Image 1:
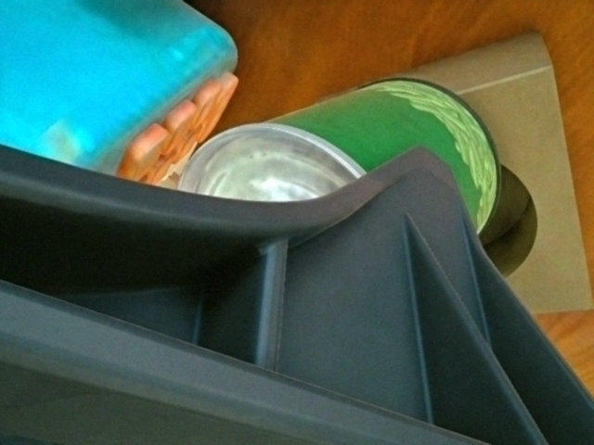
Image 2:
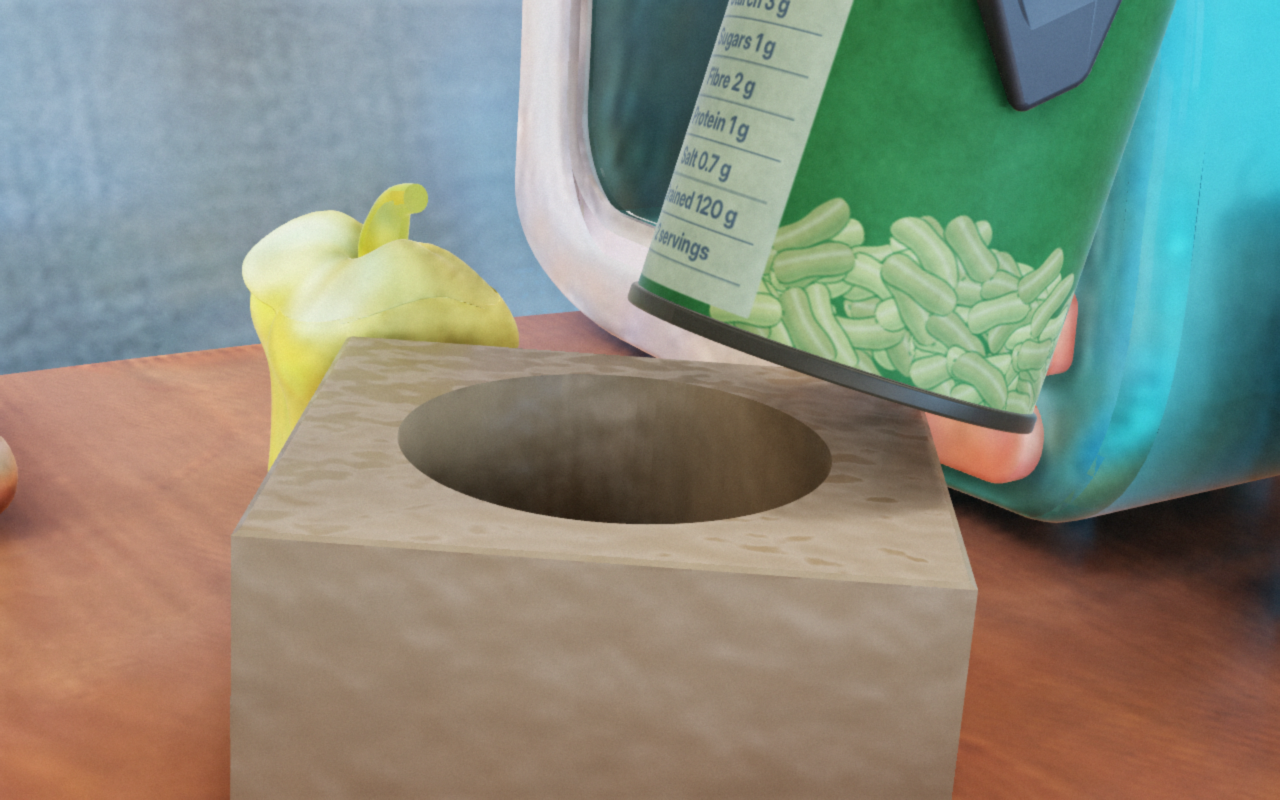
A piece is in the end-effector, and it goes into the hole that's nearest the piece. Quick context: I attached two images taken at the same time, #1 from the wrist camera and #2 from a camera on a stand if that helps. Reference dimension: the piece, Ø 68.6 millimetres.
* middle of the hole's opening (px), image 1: (442, 227)
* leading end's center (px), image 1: (401, 174)
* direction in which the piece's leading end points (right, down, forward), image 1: [0.54, -0.35, 0.77]
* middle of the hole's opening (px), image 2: (615, 442)
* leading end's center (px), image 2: (827, 364)
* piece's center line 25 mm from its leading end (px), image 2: (877, 217)
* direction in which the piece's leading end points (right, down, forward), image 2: [-0.31, 0.94, 0.12]
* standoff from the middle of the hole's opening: 14.1 mm
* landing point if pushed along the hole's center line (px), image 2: (820, 446)
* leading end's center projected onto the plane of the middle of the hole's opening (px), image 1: (406, 157)
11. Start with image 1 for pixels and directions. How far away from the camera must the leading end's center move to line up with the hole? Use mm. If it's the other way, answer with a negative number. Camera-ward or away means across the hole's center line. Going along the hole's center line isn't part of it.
28.6
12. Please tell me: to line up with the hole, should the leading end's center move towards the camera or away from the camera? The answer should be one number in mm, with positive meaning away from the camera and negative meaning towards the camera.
28.6
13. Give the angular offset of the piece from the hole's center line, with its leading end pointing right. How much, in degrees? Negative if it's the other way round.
16
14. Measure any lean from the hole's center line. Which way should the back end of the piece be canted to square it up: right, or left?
It should be canted right.
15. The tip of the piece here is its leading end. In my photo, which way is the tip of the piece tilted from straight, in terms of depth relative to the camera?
Away from the camera
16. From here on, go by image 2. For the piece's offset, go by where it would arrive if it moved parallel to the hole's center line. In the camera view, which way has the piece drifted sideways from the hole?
To the right
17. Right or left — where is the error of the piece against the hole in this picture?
Right
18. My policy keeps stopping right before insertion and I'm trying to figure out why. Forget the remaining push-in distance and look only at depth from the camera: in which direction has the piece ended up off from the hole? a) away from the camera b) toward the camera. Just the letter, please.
a
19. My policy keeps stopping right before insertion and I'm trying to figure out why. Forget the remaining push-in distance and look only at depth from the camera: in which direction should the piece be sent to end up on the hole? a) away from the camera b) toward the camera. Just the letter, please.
b
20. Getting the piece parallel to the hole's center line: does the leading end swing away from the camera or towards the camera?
away
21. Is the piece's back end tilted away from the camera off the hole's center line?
yes
